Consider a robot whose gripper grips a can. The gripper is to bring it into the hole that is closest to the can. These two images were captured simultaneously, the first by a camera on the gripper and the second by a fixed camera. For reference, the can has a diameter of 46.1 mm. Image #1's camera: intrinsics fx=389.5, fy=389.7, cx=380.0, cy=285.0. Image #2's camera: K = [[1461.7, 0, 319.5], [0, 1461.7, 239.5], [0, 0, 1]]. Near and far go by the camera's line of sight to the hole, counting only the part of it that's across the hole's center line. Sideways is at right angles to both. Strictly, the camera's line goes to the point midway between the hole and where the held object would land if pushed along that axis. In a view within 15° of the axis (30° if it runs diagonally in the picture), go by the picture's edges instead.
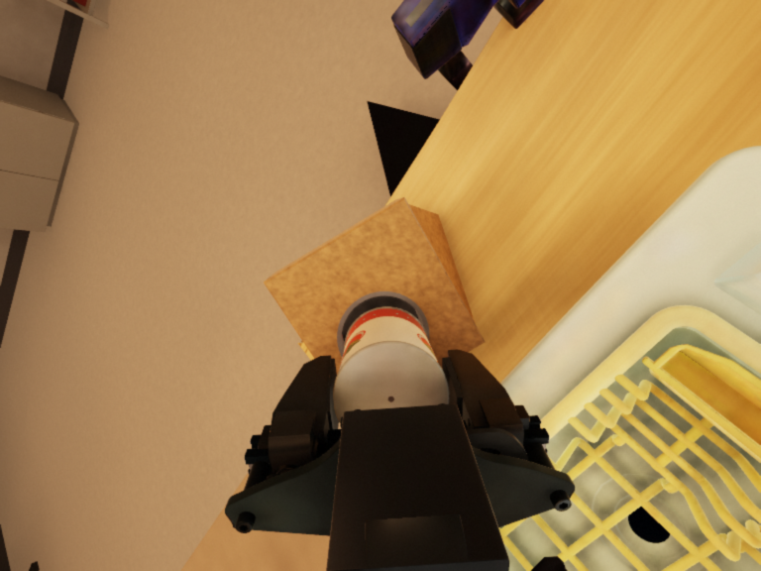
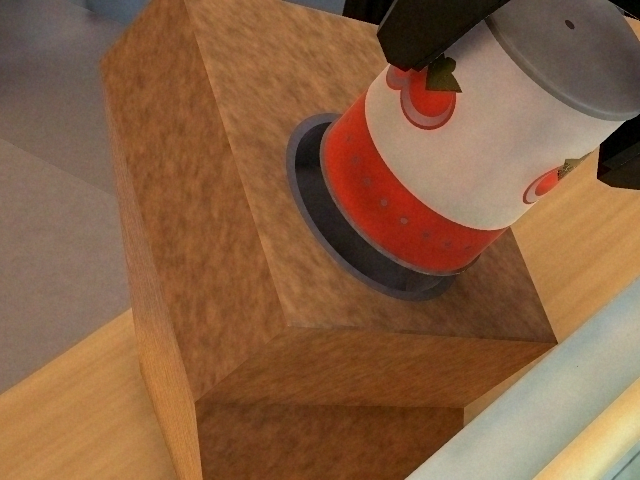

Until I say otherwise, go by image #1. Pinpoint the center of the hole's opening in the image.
[383, 336]
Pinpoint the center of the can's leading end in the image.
[386, 347]
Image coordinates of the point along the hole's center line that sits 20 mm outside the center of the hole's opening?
[387, 348]
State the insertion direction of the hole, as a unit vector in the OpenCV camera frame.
[-0.09, -0.18, 0.98]
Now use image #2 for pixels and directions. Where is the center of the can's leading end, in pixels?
[403, 192]
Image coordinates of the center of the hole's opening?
[375, 204]
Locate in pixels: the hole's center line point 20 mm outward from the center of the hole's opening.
[430, 157]
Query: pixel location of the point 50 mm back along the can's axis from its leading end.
[540, 54]
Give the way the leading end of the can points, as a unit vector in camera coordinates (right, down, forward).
[-0.54, 0.56, 0.63]
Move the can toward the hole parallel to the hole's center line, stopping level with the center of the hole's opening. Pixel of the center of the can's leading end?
[376, 215]
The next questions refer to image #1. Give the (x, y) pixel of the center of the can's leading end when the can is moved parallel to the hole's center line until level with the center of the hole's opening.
[384, 342]
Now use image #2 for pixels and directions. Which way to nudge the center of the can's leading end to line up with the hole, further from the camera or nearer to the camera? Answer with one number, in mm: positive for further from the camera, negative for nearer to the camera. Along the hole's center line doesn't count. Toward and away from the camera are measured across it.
2.5
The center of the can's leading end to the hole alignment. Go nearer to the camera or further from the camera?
Further
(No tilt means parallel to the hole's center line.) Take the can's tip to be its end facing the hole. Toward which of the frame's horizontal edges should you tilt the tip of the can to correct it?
Toward the top edge
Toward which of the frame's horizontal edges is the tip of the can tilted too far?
Toward the bottom edge
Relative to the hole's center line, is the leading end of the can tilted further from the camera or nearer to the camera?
Further
